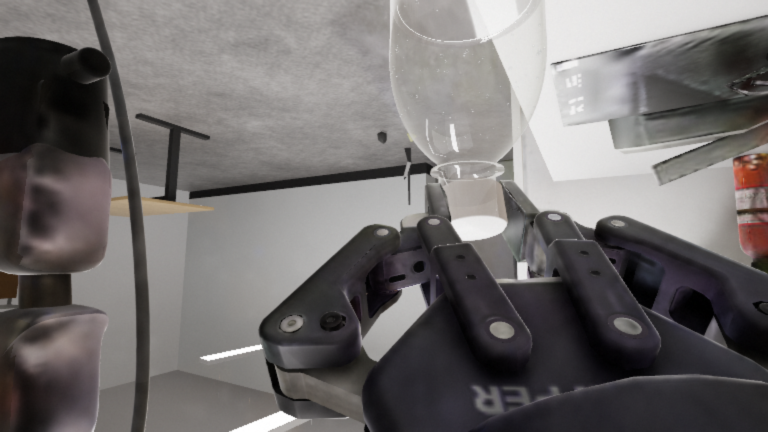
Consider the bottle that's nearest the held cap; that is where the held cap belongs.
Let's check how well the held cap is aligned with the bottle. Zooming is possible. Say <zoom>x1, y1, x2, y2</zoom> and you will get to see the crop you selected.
<zoom>390, 100, 560, 270</zoom>
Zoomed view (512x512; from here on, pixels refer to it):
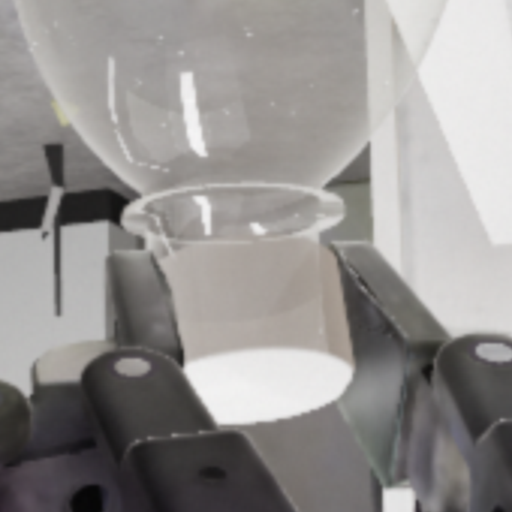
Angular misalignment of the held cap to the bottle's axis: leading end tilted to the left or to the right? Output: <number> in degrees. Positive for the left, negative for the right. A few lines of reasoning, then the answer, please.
Leading end at [237, 281]
10 mm back along its center line: [245, 341]
If it were straight, that would be at [238, 347]
The difference has a component of 6.3 px to the right
At about 6.87 px/mm, that's 6.3 / 6.87 = 0.9 mm
Its rear end leans asin(0.9 / 10) = 5° that way, so its leading end points to the left
Answer: 5
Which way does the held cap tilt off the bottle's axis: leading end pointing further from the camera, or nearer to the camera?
Further
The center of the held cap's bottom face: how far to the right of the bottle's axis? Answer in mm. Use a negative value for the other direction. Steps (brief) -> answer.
Leading end at [237, 281], bottle at [230, 224]
Gap along the axis ≈ 8.9 mm
Pushed straight on, it lands at [236, 224]
Its miss has a component of 6.2 px to the right
Scale that way ≈ 6.71 px/mm
Offset = 6.2 / 6.71 = 0.9 mm
Answer: 0.9
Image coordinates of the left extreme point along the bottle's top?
[121, 228]
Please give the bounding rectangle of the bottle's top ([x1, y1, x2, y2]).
[121, 197, 344, 246]
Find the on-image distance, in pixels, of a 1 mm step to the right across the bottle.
6.7
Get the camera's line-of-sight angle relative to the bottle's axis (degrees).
77
